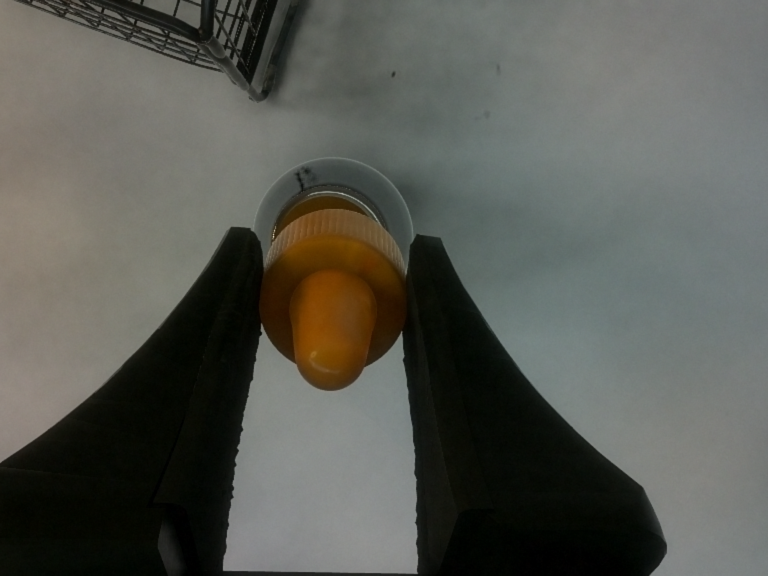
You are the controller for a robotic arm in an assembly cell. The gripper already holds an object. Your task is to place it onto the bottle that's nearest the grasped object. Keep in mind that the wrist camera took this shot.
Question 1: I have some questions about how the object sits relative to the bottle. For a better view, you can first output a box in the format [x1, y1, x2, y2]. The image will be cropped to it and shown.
[150, 150, 470, 470]
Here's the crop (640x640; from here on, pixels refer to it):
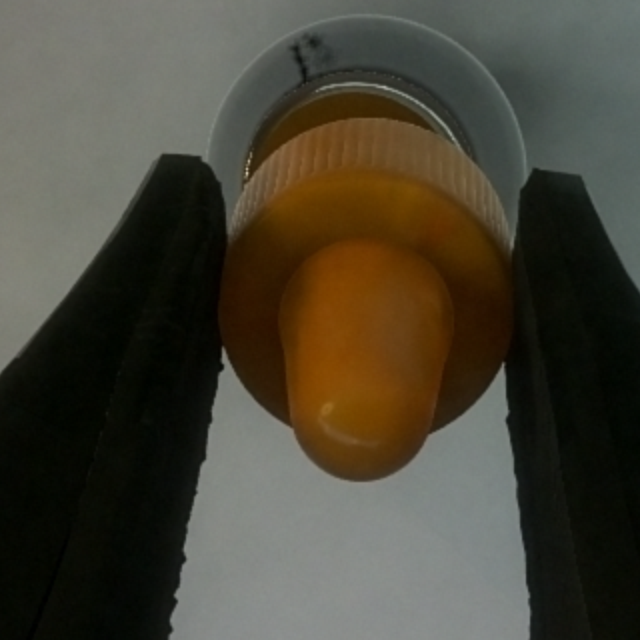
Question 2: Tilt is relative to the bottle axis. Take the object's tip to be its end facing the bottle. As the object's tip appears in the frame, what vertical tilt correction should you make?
Tip tilted down
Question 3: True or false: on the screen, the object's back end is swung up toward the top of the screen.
False
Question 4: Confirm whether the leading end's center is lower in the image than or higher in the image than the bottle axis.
lower
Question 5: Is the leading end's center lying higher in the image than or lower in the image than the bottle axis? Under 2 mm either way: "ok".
lower
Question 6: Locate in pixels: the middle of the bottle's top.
(355, 196)
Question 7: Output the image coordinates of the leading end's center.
(370, 252)
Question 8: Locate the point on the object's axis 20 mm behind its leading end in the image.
(366, 318)
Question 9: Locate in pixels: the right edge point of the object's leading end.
(509, 251)
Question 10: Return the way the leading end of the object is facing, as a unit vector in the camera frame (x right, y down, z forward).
[-0.05, -0.34, 0.94]
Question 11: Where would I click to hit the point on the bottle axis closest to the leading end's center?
(352, 201)
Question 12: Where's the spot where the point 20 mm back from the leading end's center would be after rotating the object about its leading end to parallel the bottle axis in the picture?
(366, 271)
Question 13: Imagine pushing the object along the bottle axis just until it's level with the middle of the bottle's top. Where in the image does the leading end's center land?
(372, 243)
